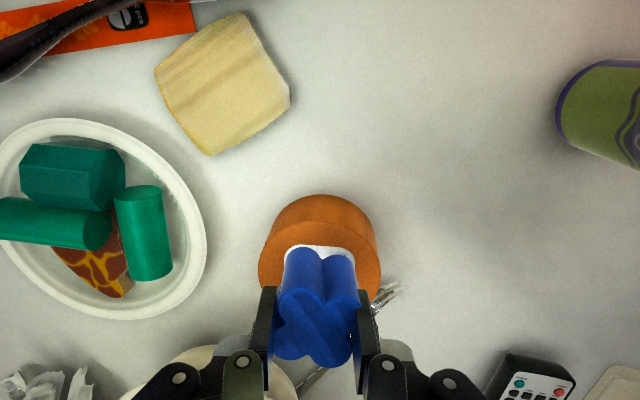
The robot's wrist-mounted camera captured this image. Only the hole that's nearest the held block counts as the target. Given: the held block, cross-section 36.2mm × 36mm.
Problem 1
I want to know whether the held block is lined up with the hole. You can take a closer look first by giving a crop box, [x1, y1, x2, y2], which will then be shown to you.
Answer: [220, 170, 440, 390]
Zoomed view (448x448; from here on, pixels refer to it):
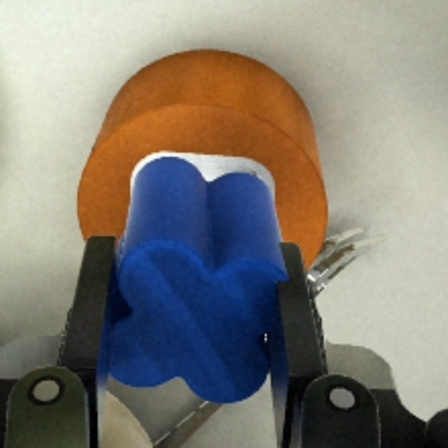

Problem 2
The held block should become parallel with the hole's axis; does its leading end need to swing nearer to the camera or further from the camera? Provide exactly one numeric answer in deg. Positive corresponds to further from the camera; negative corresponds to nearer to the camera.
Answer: -6

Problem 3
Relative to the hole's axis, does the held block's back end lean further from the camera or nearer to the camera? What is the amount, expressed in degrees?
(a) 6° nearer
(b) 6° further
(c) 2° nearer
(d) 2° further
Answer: a
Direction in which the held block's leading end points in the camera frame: [-0.01, -0.30, 0.95]

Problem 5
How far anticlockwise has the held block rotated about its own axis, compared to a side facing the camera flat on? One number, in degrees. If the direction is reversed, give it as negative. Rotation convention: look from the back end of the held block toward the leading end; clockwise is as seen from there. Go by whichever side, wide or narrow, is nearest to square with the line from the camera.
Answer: -14
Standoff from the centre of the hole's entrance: 0.0273 m

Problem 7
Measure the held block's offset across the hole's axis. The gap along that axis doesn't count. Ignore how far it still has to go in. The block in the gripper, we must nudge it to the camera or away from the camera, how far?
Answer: Away from the camera, 16.1 mm.
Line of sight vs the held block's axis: 31°

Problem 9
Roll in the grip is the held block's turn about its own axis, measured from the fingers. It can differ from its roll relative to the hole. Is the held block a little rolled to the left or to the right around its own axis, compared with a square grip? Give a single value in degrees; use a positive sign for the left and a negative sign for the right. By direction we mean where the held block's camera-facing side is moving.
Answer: -12

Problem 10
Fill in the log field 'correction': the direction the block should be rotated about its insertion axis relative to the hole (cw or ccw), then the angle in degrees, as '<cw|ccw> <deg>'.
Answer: ccw 11

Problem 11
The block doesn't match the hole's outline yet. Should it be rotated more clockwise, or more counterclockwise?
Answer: It should be rotated more counterclockwise.
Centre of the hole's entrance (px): (200, 216)
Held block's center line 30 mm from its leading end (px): (194, 298)
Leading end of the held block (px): (194, 226)
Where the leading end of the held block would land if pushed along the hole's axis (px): (201, 170)

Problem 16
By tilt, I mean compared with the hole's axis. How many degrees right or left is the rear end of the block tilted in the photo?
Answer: 3° right.

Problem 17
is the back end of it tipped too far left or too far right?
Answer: right
